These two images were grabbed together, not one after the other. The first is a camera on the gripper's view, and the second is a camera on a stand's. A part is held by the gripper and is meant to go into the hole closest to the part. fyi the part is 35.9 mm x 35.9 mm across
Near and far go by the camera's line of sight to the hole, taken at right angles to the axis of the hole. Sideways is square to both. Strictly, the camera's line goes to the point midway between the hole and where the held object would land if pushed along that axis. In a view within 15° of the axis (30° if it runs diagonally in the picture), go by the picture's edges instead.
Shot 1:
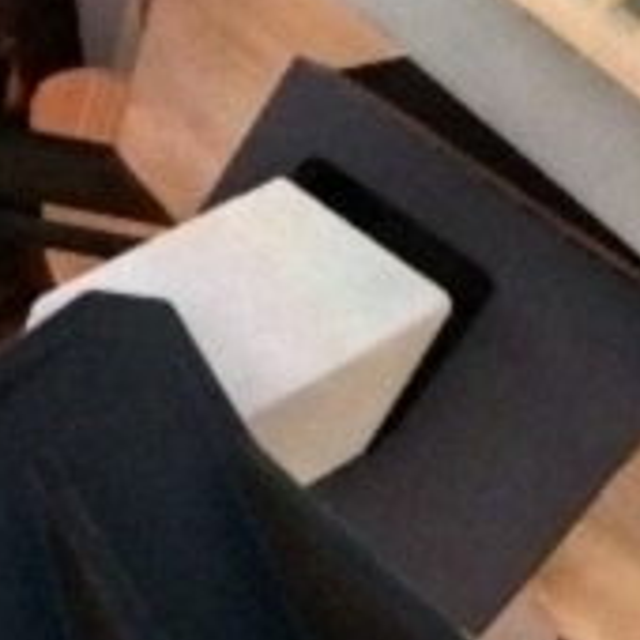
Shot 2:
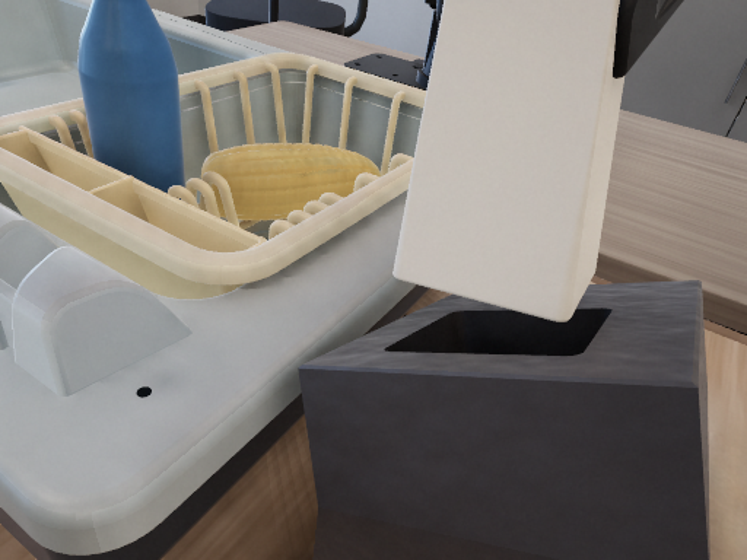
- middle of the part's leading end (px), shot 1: [321, 318]
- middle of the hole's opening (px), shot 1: [340, 308]
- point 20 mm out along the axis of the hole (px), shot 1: [309, 326]
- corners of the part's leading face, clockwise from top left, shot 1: [281, 170], [458, 299], [360, 458], [206, 332]
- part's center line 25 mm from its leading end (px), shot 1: [230, 370]
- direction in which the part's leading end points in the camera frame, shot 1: [0.55, -0.12, 0.82]
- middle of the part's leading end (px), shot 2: [498, 277]
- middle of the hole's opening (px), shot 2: [502, 328]
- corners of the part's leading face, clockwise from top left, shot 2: [387, 282], [451, 239], [596, 272], [566, 332]
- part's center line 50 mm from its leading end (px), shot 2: [541, 25]
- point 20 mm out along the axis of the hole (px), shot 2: [493, 238]
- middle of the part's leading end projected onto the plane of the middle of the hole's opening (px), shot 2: [503, 328]
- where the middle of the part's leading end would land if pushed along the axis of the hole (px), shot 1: [338, 308]

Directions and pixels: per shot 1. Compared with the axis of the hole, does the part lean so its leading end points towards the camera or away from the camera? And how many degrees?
towards, 20°

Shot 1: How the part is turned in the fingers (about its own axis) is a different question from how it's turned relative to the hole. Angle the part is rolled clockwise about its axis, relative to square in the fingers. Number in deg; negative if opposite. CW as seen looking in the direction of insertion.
-3

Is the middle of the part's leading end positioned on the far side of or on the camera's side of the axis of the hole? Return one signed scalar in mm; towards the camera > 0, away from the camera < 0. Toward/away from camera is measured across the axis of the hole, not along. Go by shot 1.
-0.3

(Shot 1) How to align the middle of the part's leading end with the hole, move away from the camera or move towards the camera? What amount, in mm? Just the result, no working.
towards, 0.3 mm

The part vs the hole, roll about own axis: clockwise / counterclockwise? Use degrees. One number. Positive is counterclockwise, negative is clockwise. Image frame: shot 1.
2

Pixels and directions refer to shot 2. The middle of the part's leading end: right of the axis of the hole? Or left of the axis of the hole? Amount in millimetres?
right, 0.1 mm
